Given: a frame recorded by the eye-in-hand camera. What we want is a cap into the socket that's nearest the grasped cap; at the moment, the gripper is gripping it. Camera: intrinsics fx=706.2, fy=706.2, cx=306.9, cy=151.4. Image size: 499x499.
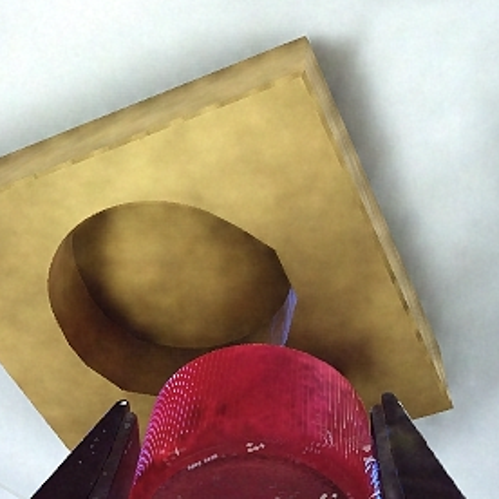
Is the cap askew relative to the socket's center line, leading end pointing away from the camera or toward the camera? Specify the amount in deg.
Away, 5 degrees

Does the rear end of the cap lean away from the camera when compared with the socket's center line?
No

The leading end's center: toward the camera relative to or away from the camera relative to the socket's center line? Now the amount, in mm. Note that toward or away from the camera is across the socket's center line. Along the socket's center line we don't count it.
Away, 14.8 mm
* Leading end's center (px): [265, 433]
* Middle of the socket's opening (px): [171, 308]
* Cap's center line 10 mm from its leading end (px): [261, 489]
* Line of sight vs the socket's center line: 40 degrees
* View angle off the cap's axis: 43 degrees
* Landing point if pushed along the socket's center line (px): [268, 399]
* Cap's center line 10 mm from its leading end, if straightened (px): [260, 493]
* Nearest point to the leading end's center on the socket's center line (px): [162, 339]
